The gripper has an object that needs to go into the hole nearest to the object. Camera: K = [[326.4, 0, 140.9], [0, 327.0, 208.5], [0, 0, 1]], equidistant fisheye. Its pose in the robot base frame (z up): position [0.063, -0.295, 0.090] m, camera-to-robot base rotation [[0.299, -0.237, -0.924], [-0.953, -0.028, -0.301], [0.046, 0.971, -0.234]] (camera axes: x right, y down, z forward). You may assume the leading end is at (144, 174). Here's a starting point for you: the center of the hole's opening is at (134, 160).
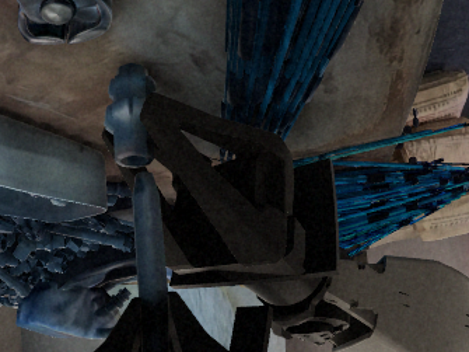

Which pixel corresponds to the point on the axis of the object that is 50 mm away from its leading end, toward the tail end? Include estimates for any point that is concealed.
(154, 308)
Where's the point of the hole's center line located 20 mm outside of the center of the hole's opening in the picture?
(136, 212)
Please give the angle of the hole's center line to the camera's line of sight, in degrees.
68°
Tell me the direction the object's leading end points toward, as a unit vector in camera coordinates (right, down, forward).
[-0.07, -0.97, 0.25]
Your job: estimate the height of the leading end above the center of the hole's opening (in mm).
5.0 mm
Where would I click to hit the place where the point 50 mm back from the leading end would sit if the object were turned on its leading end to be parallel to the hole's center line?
(150, 308)
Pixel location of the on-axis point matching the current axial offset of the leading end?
(135, 173)
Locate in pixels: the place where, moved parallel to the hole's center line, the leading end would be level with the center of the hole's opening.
(143, 162)
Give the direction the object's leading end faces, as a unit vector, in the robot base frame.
[-0.02, 0.02, -1.00]
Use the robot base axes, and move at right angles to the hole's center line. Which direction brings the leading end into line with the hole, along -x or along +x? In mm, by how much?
+x, 1.3 mm
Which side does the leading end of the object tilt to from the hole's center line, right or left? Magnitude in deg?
left, 2°
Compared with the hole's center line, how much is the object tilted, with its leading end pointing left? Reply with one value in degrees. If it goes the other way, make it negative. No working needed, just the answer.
2
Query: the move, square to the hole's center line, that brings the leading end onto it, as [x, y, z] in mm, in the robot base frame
[1.3, 4.0, 0.0]
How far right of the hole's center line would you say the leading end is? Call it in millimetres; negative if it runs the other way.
3.4
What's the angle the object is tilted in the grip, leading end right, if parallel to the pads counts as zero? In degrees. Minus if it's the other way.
-3
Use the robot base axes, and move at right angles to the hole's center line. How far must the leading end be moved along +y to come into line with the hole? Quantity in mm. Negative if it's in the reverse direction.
4.0
